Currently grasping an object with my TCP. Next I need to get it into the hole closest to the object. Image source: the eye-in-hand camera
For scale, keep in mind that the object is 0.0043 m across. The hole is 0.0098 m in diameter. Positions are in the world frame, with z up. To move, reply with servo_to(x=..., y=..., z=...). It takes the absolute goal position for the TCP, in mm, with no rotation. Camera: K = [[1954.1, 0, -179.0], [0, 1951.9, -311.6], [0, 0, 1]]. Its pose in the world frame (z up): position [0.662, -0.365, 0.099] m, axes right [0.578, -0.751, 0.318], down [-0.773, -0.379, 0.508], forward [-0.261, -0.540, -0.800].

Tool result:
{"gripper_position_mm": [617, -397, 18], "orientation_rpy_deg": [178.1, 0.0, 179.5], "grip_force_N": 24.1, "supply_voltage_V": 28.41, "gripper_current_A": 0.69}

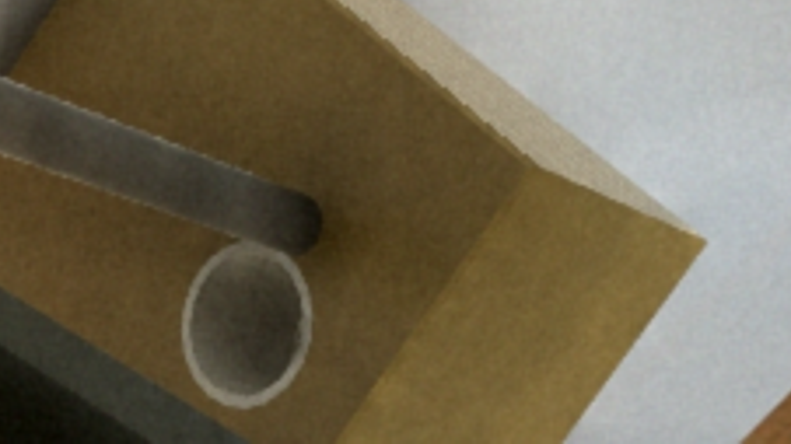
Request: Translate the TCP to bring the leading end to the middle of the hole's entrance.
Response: servo_to(x=609, y=-397, z=20)
